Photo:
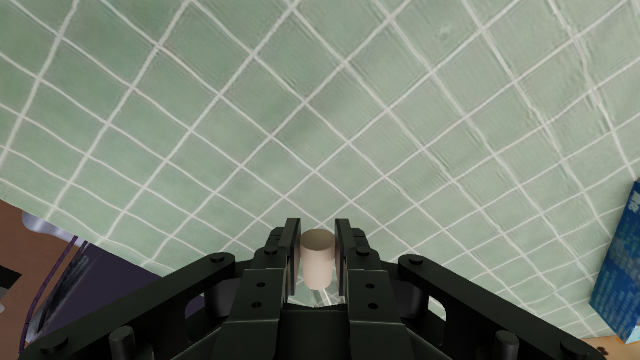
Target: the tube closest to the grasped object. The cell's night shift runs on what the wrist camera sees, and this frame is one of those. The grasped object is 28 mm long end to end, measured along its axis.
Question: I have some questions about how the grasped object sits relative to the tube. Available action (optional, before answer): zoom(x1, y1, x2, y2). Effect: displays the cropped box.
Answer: zoom(260, 210, 360, 310)
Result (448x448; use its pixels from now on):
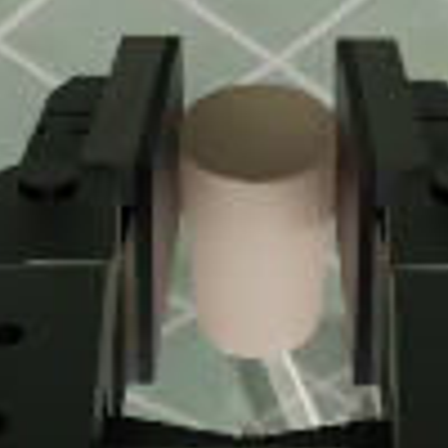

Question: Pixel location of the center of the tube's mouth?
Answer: [297, 367]

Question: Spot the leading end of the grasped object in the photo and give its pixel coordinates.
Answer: [257, 313]

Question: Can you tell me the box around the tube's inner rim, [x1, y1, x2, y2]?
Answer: [232, 309, 362, 430]

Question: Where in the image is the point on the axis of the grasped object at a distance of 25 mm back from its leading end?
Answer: [258, 147]

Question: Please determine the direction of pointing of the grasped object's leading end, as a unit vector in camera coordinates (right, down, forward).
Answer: [-0.01, 0.90, 0.43]

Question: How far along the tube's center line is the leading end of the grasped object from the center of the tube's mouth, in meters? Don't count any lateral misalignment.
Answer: 0.013 m

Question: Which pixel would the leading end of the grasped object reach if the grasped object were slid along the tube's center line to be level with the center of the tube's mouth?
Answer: [280, 373]

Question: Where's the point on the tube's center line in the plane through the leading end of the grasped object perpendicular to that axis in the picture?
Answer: [274, 307]

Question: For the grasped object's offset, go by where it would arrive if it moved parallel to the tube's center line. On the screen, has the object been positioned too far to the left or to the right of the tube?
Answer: It has been positioned too far to the left.

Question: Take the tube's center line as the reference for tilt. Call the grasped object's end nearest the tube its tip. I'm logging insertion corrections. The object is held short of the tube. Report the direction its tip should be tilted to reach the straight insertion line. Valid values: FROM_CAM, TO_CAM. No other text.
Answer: FROM_CAM

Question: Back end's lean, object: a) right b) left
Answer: a
